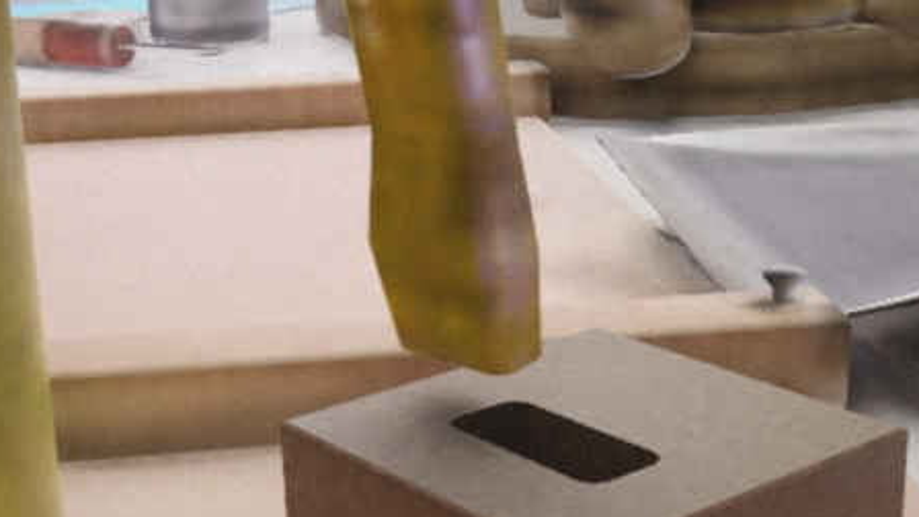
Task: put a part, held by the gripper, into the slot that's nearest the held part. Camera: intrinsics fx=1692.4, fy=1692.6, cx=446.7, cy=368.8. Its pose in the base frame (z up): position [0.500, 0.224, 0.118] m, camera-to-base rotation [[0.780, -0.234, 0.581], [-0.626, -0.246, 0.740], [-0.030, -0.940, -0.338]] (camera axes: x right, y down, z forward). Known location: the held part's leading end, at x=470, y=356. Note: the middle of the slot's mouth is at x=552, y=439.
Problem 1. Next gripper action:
Tilt the part's rear end 8 degrees right and 7 degrees farther from the camera, pivoting on its leading end. Roll it 7 degrees clockwise, as seen from its rear end. Shift the part 11 mm right and 13 mm closer to the camera. Then guide it straight in.
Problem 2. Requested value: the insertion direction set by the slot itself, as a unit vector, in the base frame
[0.00, 0.00, -1.00]
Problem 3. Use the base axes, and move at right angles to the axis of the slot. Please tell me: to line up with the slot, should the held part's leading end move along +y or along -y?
-y
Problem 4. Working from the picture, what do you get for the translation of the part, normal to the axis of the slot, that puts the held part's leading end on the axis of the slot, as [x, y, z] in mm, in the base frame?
[0.1, -17.2, 0.0]
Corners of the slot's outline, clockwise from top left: x=441, y=422, x=516, y=397, x=670, y=458, x=592, y=487
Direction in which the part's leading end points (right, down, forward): [0.16, 0.88, 0.44]
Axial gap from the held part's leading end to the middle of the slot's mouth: 8 mm
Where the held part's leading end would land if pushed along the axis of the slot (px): x=471, y=407
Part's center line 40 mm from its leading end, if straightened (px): x=463, y=78
